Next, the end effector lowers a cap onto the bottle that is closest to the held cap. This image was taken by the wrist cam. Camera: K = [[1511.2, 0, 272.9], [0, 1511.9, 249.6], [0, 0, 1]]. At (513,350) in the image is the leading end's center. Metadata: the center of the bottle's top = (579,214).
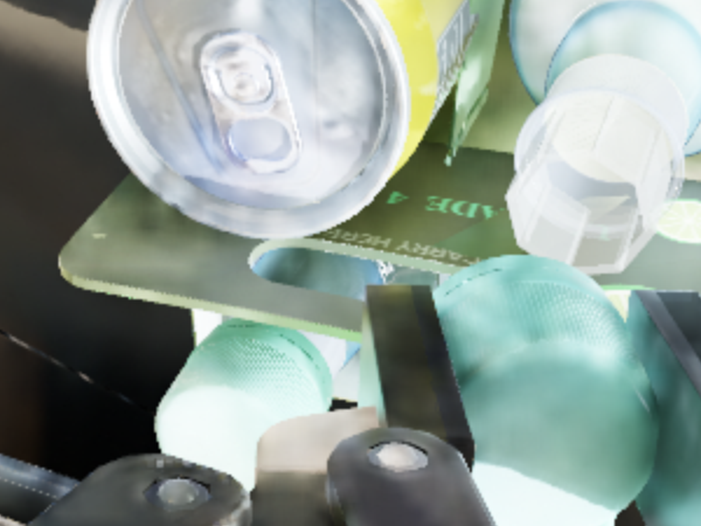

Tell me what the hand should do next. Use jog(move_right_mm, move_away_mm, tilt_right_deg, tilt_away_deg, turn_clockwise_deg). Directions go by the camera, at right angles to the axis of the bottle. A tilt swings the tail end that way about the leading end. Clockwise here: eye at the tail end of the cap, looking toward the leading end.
jog(1.7, 2.4, -18, 11, 0)
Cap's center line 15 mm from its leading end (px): (534,418)
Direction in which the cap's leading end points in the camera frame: [-0.01, -0.42, 0.91]
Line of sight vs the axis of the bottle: 31°
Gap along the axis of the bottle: 38 mm
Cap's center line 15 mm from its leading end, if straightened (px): (484,426)
